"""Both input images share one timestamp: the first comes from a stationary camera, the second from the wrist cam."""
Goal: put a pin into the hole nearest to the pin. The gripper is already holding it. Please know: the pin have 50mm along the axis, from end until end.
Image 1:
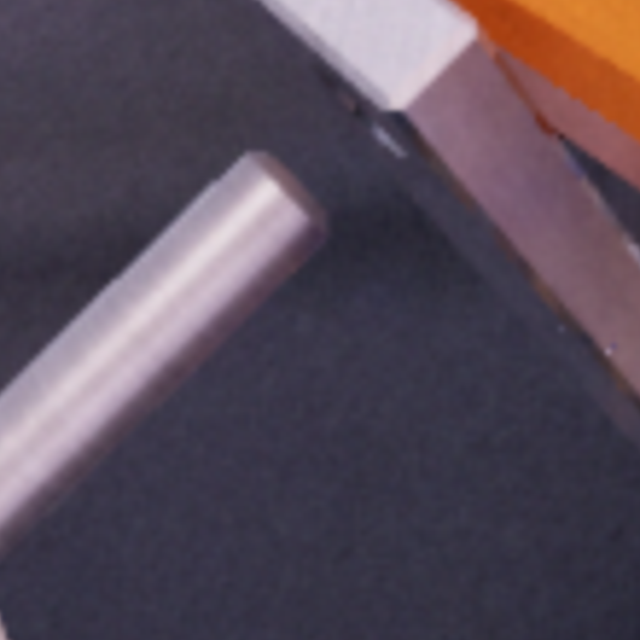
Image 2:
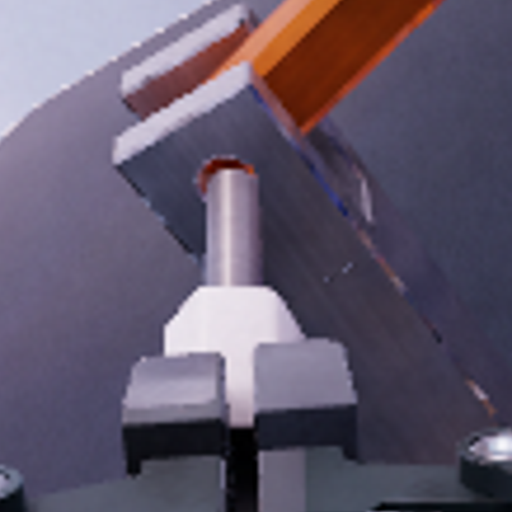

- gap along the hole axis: 5.1 mm
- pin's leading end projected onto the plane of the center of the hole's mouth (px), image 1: [369, 113]
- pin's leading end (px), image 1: [298, 183]
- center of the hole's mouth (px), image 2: [225, 181]
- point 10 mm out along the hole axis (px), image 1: [225, 240]
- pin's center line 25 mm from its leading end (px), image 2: [233, 315]
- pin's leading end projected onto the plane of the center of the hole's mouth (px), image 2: [232, 163]
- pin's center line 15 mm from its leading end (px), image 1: [93, 386]
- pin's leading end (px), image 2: [232, 186]
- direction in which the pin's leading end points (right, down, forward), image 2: [0.05, -0.56, 0.83]
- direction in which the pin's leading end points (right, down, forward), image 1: [0.69, -0.69, 0.21]

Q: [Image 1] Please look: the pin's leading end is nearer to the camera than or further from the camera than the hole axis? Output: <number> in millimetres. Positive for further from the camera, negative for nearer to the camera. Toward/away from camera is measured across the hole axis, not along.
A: -2.6

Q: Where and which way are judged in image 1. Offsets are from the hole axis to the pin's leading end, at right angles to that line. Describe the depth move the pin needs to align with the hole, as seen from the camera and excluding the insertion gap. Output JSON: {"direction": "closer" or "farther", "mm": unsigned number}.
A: {"direction": "farther", "mm": 2.6}

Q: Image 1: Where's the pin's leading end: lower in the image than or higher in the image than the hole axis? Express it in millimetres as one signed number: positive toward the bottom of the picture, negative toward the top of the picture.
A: 0.6
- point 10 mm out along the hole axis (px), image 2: [225, 227]
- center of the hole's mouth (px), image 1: [359, 108]
